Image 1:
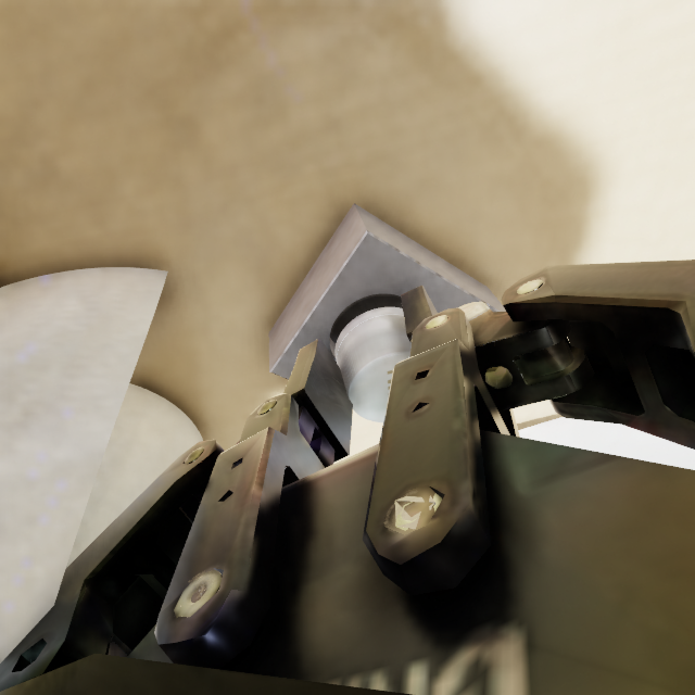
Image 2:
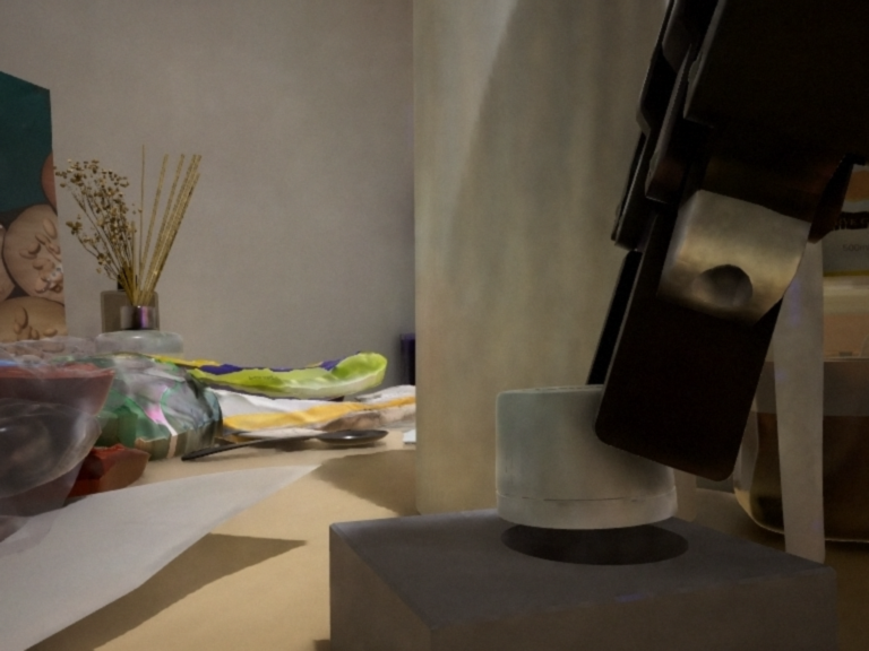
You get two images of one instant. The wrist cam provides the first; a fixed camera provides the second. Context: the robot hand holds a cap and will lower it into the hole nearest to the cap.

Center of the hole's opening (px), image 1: [376, 335]
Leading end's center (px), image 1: [381, 346]
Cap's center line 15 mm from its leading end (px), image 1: [391, 375]
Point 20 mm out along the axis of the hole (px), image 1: [389, 371]
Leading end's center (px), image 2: [585, 509]
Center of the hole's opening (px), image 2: [592, 538]
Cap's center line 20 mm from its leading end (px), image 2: [578, 397]
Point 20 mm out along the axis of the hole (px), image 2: [590, 426]
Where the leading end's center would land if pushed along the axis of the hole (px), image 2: [586, 538]
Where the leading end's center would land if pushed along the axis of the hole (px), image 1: [378, 337]
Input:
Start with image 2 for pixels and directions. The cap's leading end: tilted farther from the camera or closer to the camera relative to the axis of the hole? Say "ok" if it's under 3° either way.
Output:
ok
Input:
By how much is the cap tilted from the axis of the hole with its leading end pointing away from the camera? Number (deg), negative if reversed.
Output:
-1
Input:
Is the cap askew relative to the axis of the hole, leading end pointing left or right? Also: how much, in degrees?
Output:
Right, 3°
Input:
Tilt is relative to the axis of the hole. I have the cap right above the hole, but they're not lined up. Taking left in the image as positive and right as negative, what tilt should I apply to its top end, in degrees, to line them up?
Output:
-3°
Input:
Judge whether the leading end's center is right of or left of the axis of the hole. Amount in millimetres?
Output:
Left, 1 mm
